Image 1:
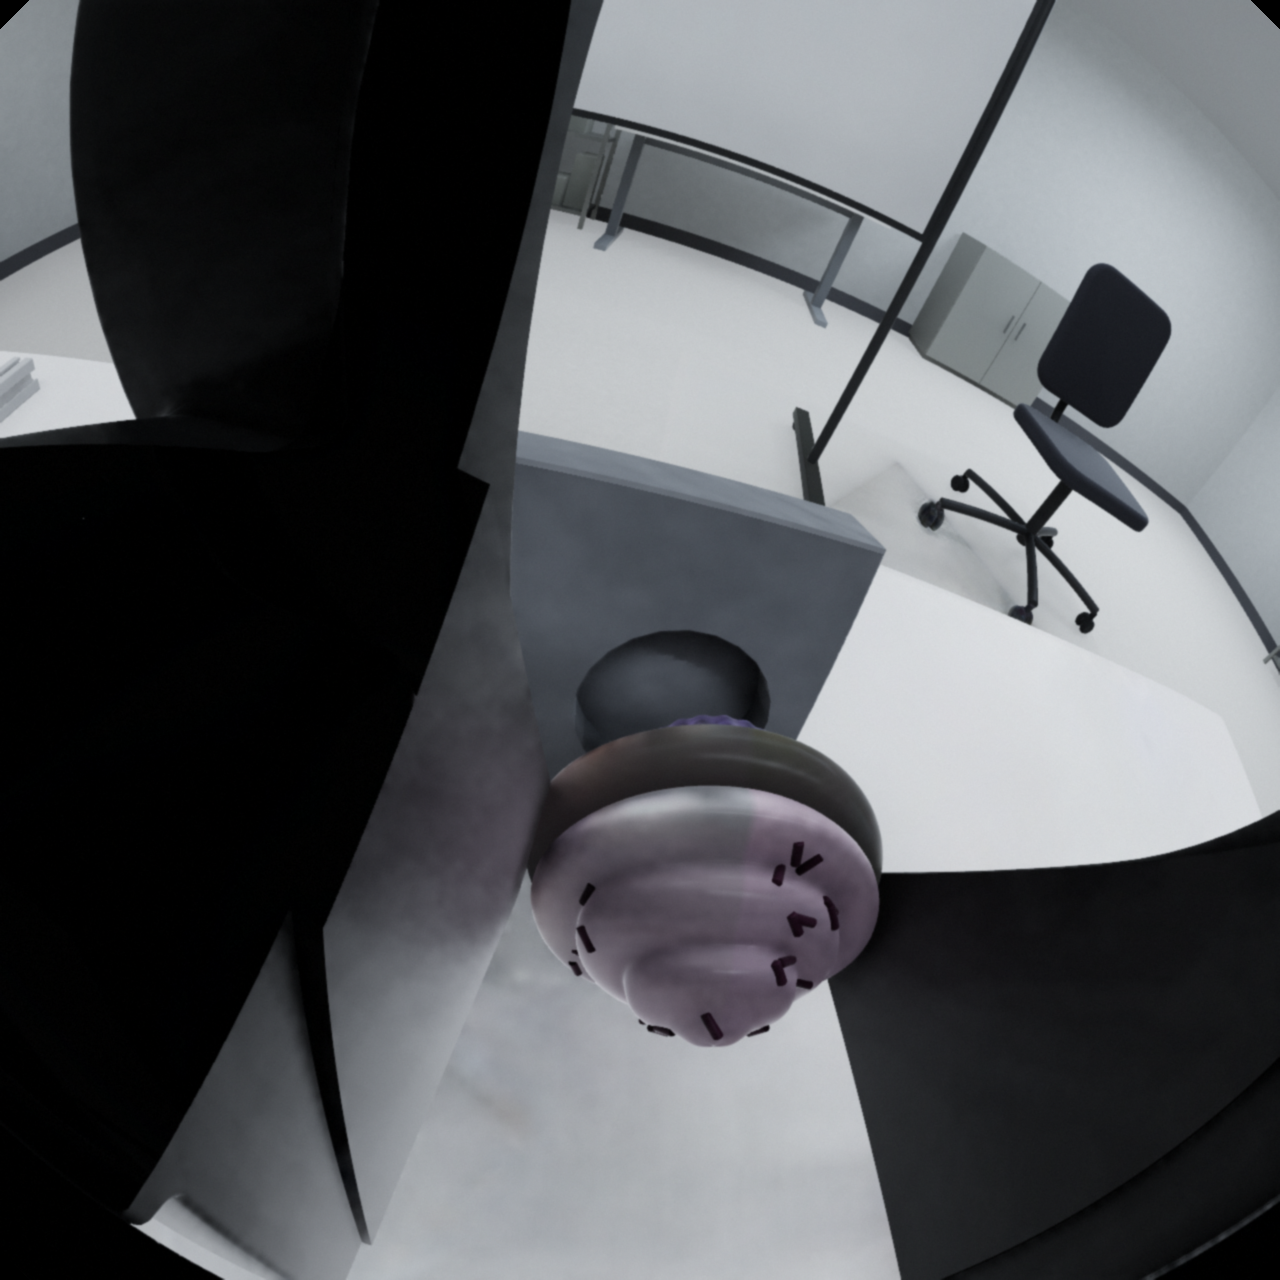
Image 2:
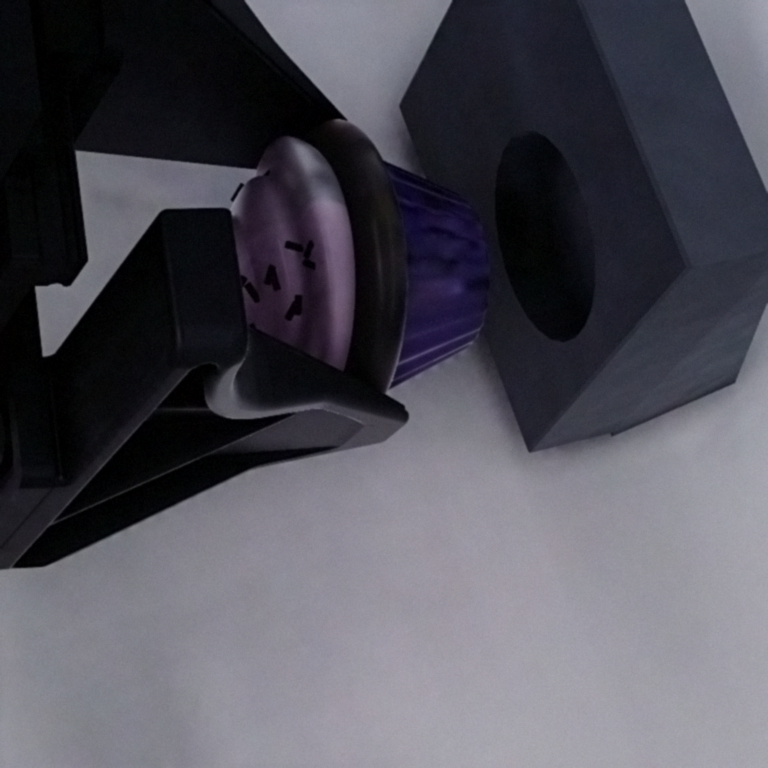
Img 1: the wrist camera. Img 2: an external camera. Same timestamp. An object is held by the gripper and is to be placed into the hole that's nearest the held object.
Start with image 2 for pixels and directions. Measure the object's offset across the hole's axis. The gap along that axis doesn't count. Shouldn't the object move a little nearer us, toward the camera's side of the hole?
No

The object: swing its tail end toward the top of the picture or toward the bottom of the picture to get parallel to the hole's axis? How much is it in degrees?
Down, 8.9°

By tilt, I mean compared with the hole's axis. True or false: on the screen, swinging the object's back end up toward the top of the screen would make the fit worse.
True

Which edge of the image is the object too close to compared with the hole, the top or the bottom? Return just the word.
bottom

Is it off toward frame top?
No
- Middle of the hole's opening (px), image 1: (672, 716)
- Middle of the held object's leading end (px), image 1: (708, 778)
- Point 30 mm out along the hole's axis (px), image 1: (688, 825)
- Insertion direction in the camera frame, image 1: [-0.05, -0.52, 0.85]
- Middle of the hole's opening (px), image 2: (543, 236)
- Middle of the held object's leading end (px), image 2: (461, 272)
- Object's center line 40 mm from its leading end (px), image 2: (258, 279)
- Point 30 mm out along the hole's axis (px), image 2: (400, 266)
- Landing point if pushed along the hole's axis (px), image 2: (554, 252)
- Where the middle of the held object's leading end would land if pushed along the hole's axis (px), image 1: (695, 712)

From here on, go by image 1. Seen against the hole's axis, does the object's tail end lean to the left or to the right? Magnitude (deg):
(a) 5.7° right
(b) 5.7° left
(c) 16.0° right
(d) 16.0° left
b

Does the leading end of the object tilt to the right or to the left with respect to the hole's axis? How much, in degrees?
Right, 5.7°

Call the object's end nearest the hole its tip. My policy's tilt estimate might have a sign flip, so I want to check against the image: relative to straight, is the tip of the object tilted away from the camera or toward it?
The tip is tilted away from the camera.

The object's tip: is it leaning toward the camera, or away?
away
